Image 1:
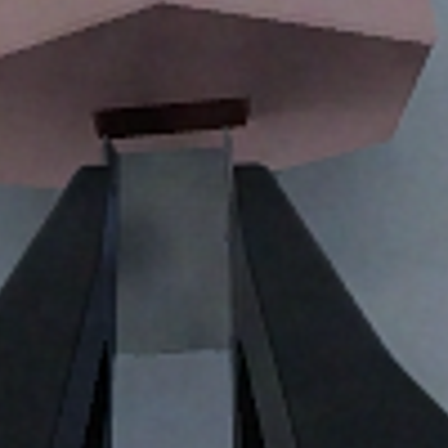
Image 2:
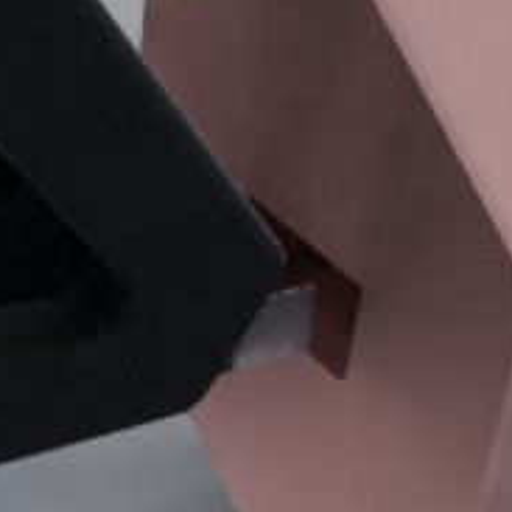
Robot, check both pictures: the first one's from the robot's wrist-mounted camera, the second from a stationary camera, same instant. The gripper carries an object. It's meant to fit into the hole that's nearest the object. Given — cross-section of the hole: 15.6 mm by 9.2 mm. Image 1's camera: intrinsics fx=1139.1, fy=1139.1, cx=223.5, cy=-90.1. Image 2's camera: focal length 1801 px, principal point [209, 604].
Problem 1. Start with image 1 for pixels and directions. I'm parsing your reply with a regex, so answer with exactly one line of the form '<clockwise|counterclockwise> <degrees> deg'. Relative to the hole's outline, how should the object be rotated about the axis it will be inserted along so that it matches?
clockwise 7 deg

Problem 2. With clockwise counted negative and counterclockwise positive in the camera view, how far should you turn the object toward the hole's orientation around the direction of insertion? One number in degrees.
-7°

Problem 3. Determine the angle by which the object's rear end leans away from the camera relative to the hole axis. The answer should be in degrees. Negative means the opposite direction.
-1
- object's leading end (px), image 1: [169, 141]
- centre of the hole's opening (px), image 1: [172, 119]
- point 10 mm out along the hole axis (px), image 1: [179, 218]
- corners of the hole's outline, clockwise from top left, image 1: [90, 110], [250, 96], [247, 127], [98, 140]
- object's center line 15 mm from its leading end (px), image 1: [170, 297]
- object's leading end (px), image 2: [267, 289]
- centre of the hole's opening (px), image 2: [294, 287]
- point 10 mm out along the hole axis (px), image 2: [193, 319]
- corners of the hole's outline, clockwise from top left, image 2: [245, 191], [362, 288], [344, 385], [233, 287]
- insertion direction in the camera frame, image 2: [0.82, -0.33, 0.47]
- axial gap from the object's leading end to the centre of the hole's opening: 2.4 mm
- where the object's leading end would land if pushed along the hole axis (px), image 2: [291, 281]
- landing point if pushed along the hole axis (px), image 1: [167, 118]
